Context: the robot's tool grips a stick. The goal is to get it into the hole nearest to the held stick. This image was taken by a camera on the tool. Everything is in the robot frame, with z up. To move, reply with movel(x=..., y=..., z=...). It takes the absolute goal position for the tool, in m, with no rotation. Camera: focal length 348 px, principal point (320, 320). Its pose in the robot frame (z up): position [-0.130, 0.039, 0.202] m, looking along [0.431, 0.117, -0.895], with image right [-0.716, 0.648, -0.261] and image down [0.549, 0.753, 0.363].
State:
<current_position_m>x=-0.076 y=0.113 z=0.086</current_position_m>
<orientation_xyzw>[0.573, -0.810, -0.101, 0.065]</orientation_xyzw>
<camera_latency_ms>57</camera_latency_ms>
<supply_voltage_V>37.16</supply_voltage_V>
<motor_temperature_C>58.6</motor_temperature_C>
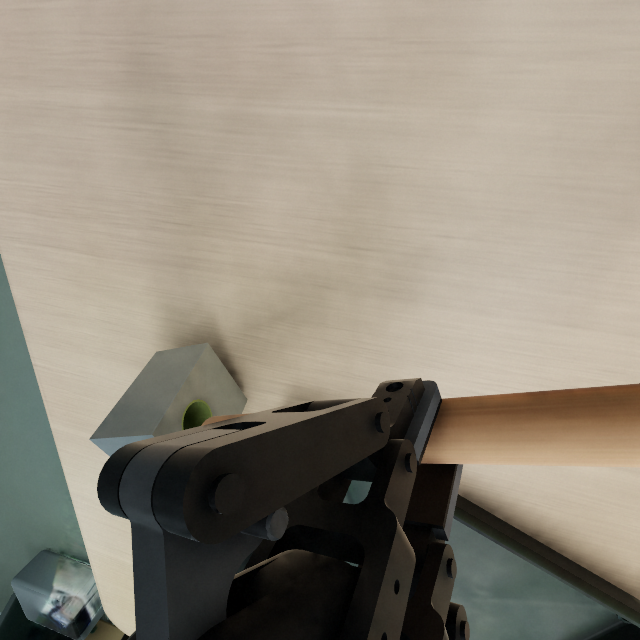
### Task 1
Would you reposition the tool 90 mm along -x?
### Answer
movel(x=-0.166, y=0.113, z=0.086)
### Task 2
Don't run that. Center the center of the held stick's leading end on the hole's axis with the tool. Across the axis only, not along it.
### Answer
movel(x=-0.078, y=0.110, z=0.076)
